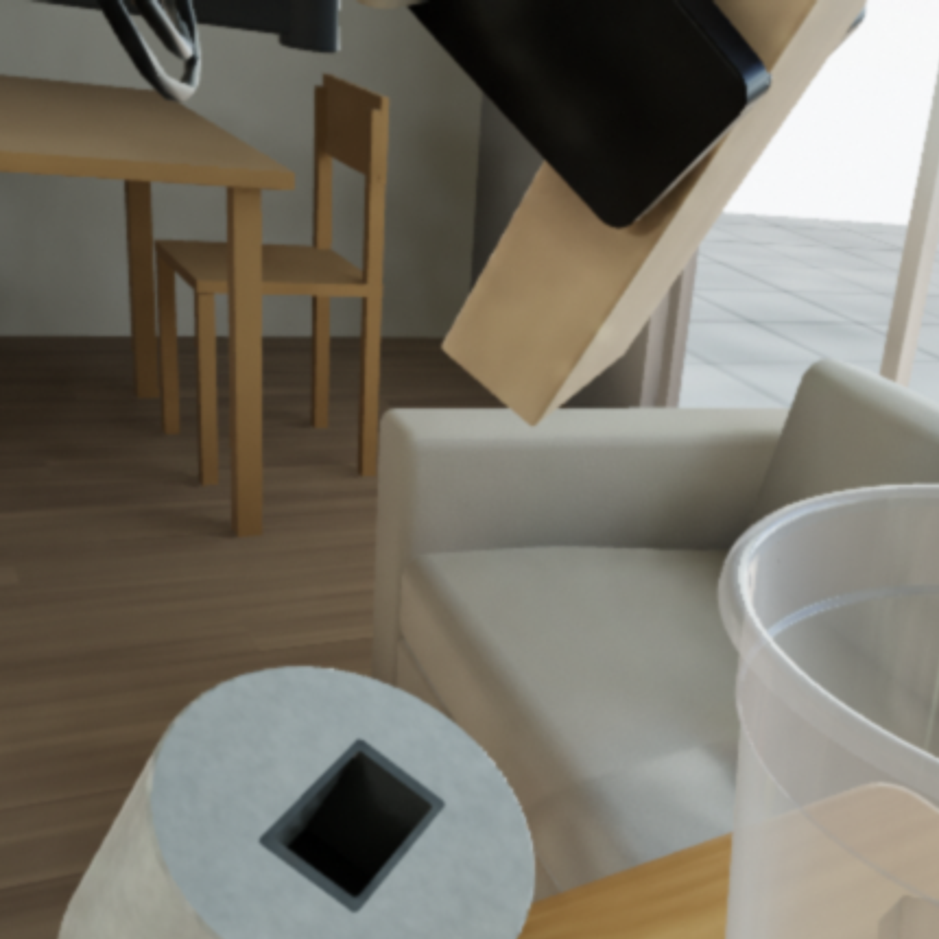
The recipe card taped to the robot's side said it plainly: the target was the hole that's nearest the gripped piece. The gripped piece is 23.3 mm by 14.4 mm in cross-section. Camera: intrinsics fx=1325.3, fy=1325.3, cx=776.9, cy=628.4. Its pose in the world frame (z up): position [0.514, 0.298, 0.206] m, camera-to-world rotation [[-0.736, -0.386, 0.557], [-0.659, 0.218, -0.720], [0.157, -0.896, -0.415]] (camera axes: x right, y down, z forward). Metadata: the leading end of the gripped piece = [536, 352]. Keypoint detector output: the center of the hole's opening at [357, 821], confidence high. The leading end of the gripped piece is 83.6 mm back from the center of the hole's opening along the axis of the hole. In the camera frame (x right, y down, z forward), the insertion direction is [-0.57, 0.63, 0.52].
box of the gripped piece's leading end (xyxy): [437, 281, 624, 430]
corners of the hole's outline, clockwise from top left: [359, 749], [433, 806], [356, 899], [273, 837]
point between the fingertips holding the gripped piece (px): [748, 116]
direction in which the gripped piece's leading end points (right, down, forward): [-0.54, 0.53, 0.65]
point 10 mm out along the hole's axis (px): [384, 784]
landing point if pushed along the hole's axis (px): [283, 745]
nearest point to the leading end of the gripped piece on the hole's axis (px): [631, 445]
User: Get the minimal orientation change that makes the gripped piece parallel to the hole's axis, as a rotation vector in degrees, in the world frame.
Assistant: [7, 5, 4]
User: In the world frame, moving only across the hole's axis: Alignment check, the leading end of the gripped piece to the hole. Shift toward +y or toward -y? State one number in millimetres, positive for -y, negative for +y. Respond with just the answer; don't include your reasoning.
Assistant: 4.6
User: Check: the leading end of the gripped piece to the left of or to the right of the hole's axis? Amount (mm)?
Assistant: left, 16.0 mm
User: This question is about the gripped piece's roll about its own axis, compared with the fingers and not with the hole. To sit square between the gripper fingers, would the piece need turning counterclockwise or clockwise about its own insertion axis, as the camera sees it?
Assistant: Counterclockwise
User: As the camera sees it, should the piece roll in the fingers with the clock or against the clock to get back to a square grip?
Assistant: against the clock
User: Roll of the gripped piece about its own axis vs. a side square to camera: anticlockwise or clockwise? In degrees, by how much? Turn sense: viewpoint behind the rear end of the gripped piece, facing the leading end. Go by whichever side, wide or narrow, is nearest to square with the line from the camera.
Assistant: clockwise, 13.3 deg
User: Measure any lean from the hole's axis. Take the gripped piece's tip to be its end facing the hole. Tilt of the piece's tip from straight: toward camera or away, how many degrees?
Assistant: Away, 9.6°
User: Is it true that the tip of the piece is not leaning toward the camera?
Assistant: Yes
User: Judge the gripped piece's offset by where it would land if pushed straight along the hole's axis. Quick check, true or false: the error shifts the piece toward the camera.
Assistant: False
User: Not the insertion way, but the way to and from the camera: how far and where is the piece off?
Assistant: 5.4 mm too far from the camera
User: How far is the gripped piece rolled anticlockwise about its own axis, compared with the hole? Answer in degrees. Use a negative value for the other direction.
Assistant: -2.2
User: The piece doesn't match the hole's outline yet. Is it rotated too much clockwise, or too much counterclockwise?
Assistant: It's rotated too much clockwise.
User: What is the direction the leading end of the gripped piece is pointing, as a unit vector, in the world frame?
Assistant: [0.55, 0.00, -0.83]
